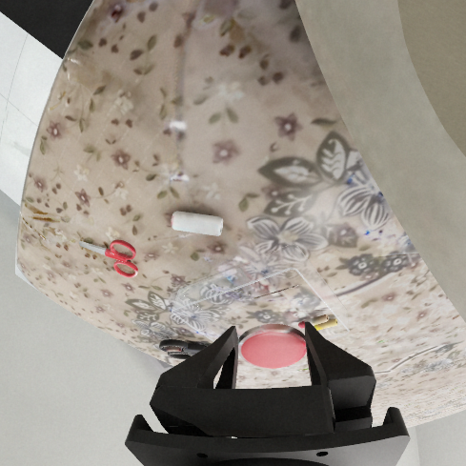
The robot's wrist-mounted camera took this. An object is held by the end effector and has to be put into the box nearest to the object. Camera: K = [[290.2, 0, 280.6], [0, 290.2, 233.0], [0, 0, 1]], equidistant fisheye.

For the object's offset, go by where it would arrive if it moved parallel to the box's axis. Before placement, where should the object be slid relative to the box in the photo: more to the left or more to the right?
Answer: It should be slid more to the left.
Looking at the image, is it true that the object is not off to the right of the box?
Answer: No
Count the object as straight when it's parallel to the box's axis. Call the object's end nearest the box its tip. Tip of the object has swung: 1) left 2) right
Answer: 1
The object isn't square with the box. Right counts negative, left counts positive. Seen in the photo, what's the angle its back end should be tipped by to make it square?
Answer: 5°
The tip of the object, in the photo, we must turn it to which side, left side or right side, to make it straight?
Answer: right
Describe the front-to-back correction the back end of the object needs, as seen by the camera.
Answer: Leaning away from the camera
